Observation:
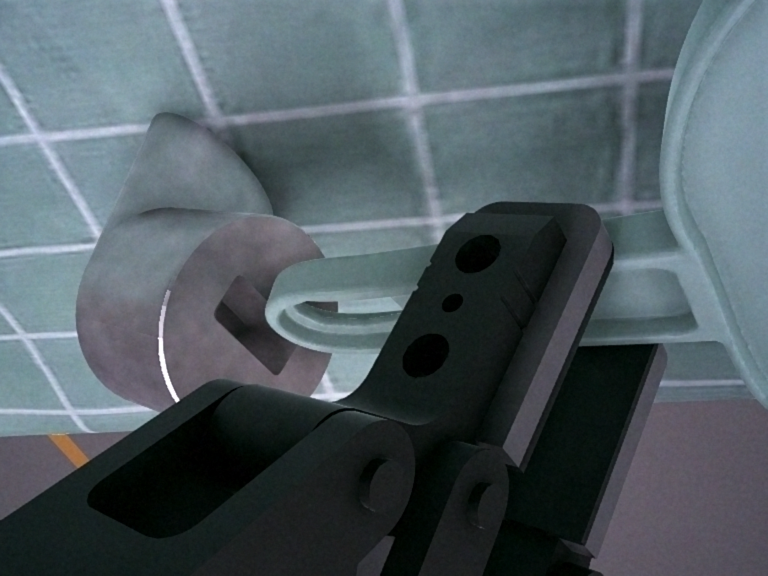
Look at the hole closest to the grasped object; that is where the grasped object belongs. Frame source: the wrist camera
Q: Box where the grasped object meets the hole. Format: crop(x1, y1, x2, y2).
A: crop(140, 170, 430, 460)
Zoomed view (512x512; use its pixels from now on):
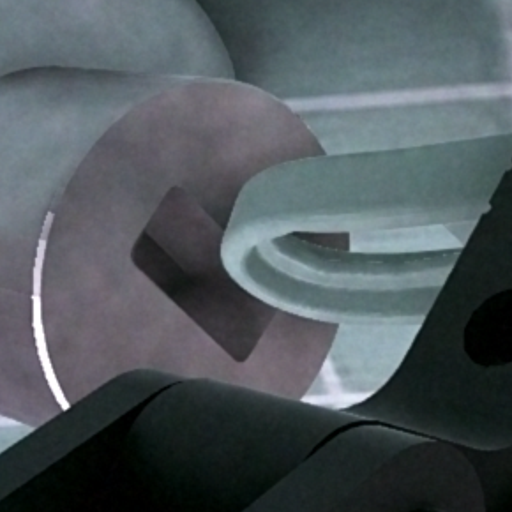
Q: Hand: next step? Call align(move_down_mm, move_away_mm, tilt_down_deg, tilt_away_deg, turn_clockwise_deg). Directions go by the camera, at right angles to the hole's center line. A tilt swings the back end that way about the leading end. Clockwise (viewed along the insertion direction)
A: align(3.3, -1.2, 13, -7, 2)
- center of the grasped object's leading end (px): [243, 252]
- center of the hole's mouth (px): [209, 276]
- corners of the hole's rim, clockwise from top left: [175, 180], [287, 296], [241, 367], [123, 254]
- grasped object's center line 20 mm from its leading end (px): [390, 238]
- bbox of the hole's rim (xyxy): [123, 180, 287, 367]
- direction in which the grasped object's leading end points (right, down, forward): [-0.83, 0.09, 0.55]
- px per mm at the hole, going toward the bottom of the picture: 9.0
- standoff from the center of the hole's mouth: 3.3 mm
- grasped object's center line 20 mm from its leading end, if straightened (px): [370, 277]
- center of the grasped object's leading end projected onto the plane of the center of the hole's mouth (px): [223, 248]
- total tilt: 14 degrees
